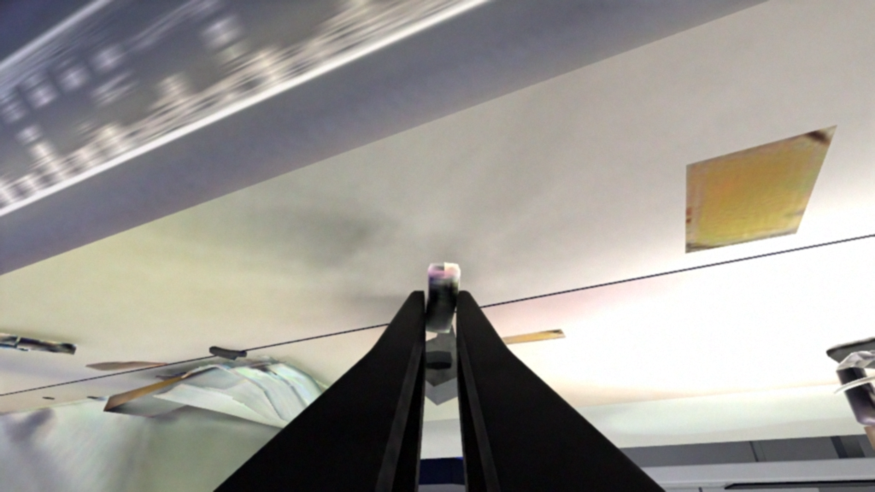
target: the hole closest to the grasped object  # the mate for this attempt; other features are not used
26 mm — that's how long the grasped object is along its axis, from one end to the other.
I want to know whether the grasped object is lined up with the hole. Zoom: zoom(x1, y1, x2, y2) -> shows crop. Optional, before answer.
zoom(370, 240, 510, 380)
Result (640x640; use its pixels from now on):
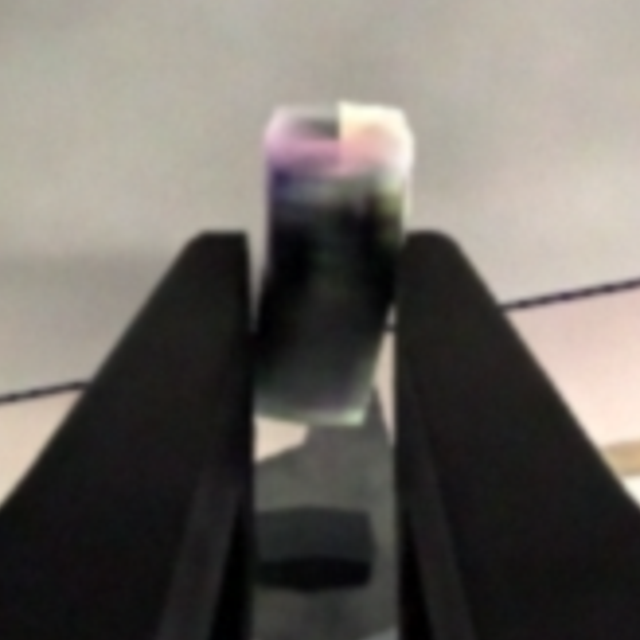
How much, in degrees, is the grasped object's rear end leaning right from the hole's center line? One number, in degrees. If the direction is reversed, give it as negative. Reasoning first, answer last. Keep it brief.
Leading end at [308, 391]
20 mm back along its center line: [330, 205]
If it were straight, that would be at [296, 254]
The difference has a component of 39.5 px right
At about 19.02 px/mm, that's 39.5 / 19.02 = 2.1 mm
Its rear end leans asin(2.1 / 20) = 6° that way, so its leading end points left
Answer: 6
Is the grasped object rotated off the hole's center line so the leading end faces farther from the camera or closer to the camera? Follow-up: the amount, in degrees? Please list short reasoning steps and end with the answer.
If it were straight, the grasped object would be seen about 21° from end-on
It's seen about 29° from end-on
Its rear end leans 29 - 21 = 8° farther from the camera, so its leading end points closer to the camera
Answer: closer, 8°
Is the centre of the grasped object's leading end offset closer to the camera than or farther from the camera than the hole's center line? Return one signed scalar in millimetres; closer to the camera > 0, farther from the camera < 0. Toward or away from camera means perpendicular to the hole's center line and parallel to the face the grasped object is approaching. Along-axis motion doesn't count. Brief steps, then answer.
Leading end at [308, 391], hole at [309, 548]
Gap along the axis ≈ 8.9 mm
Pushed straight in, it lands at [313, 441]
Its miss has a component of 106.5 px farther from the camera
Scale that way ≈ 15.37 px/mm
Offset = 106.5 / 15.37 = 6.9 mm
Answer: -6.9
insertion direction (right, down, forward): [0.03, 0.51, 0.86]
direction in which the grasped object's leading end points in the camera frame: [-0.06, 0.63, 0.77]
